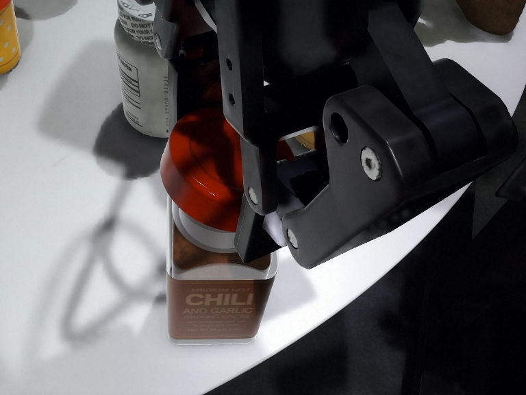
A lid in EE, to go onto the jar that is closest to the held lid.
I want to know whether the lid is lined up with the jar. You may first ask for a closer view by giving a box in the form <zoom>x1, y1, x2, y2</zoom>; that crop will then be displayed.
<zoom>100, 40, 340, 280</zoom>
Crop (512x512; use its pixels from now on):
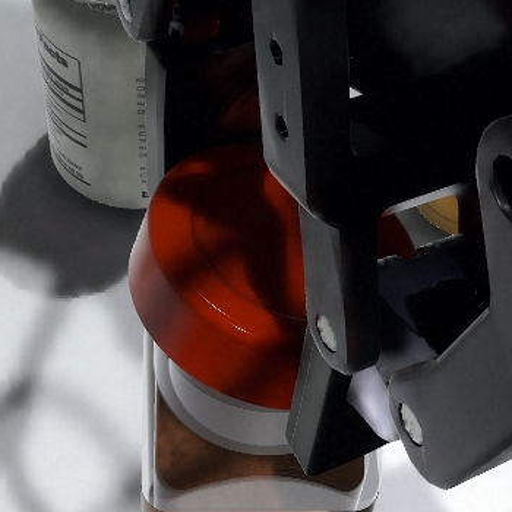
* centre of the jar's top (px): (271, 310)
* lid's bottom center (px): (265, 297)
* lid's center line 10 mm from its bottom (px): (284, 256)
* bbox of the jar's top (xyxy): [154, 218, 386, 412]
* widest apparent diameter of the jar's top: 233 px
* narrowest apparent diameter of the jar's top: 192 px
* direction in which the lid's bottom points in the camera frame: [-0.35, 0.61, 0.71]
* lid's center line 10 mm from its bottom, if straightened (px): (269, 261)
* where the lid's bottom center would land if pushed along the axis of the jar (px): (262, 319)
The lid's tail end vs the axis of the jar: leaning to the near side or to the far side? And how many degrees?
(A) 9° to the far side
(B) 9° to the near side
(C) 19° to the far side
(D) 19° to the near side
A
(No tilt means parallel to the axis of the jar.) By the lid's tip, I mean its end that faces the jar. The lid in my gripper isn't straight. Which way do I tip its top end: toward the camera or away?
Toward the camera.
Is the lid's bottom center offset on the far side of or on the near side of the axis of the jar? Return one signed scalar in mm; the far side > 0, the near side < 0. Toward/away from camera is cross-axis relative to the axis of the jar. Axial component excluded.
-1.8
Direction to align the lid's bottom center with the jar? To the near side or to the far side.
far side
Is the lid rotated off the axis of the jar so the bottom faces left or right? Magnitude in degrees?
left, 13°
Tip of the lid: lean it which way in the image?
Right
